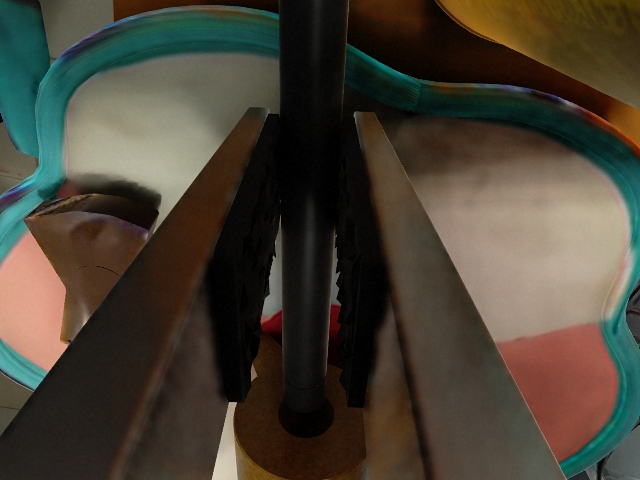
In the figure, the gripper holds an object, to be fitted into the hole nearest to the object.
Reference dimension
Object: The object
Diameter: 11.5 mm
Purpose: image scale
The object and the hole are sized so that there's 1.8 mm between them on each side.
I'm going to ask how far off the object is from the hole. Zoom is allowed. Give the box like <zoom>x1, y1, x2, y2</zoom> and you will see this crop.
<zoom>170, 260, 390, 480</zoom>
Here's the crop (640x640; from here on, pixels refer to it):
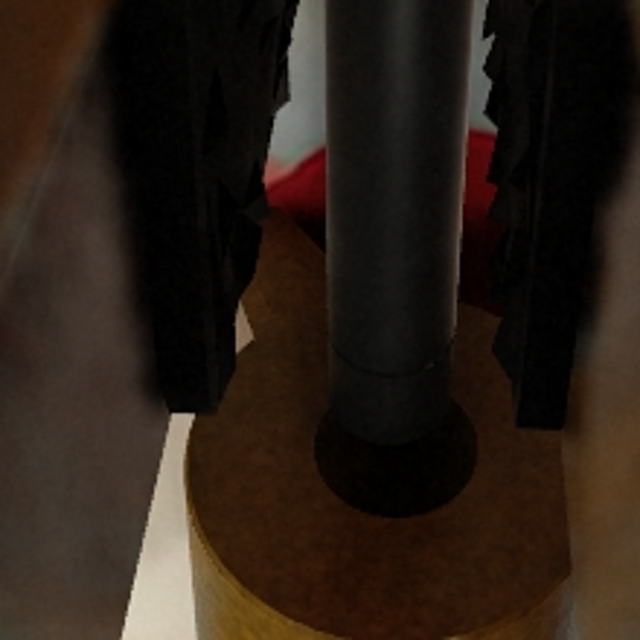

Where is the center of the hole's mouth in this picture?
(396, 445)

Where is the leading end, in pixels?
(389, 396)

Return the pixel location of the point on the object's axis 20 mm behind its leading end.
(393, 244)

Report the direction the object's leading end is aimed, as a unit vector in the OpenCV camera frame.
[-0.04, 0.84, 0.54]

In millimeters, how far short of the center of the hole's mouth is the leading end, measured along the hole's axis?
1 mm

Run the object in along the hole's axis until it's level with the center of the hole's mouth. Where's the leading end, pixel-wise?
(389, 404)

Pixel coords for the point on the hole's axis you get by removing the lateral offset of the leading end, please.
(396, 437)

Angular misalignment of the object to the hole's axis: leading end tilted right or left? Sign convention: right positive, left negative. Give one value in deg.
1

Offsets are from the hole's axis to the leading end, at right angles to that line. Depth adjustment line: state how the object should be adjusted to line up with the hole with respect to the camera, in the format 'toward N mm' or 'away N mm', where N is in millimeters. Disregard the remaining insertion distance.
toward 5 mm

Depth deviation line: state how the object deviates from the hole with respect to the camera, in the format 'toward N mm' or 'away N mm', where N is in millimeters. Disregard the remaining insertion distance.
away 5 mm
